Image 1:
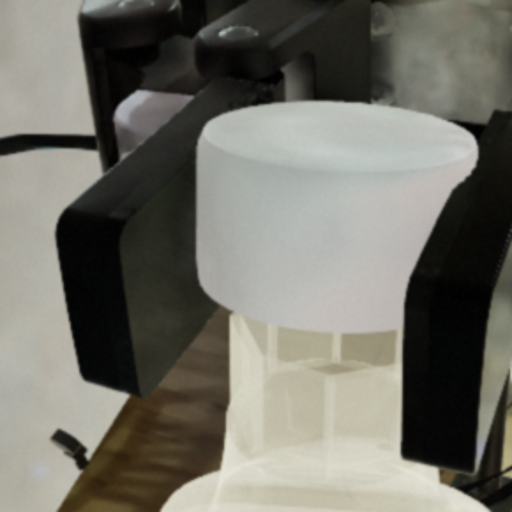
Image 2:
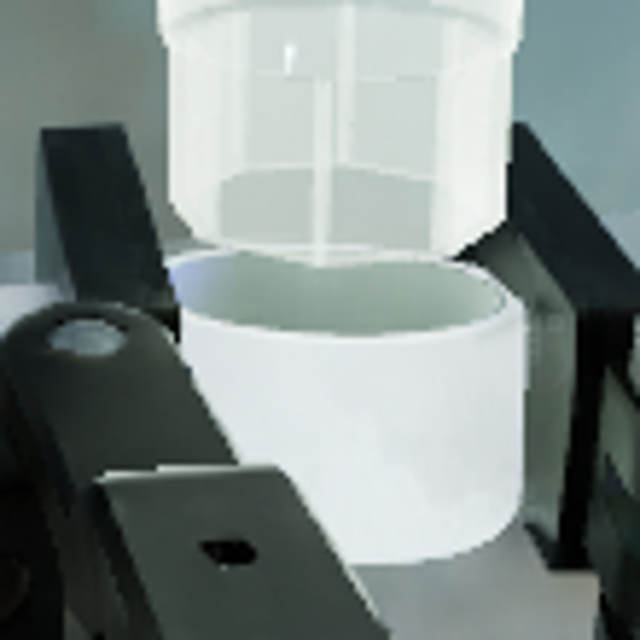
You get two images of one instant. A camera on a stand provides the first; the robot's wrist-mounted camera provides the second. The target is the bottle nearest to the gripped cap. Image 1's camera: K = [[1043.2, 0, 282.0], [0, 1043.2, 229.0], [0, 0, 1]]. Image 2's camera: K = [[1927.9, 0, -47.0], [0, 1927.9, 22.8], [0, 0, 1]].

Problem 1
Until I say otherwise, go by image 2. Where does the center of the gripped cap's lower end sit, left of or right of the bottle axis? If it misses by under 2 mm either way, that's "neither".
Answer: neither
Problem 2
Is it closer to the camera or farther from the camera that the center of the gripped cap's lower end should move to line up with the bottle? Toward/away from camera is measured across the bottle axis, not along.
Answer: Closer
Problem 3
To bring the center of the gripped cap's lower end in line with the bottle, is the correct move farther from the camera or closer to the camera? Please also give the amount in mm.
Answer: 2.3 mm closer
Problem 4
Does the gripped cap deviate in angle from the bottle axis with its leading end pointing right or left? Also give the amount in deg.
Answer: 0°
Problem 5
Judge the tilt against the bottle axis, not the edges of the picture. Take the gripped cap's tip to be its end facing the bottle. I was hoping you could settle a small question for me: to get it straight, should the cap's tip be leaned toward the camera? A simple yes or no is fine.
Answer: Yes
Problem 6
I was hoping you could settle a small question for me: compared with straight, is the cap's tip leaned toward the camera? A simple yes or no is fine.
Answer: No
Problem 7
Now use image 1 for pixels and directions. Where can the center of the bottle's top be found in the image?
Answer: [335, 321]
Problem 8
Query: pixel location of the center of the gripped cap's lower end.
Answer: [331, 275]
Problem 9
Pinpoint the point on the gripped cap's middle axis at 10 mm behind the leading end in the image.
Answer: [336, 191]
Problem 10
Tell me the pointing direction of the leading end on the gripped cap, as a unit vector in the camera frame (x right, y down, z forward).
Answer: [-0.03, 0.94, 0.34]
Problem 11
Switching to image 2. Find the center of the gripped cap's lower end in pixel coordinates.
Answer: [325, 288]
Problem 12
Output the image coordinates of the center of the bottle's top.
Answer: [332, 209]
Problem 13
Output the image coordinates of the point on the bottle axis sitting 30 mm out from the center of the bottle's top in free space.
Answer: [323, 564]
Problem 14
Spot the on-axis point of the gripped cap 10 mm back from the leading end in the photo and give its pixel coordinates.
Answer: [323, 412]
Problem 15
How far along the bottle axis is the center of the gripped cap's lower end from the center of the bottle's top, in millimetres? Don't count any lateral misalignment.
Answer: 7.4 mm
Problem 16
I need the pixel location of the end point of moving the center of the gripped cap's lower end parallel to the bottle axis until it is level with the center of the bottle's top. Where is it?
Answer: [328, 199]
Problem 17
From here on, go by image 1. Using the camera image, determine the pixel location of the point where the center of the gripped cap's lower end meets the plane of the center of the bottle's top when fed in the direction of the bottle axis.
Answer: [330, 331]
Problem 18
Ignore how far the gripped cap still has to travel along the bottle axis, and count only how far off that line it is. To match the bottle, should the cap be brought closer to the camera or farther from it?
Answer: Farther
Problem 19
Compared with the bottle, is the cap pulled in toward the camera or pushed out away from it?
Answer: Pulled in
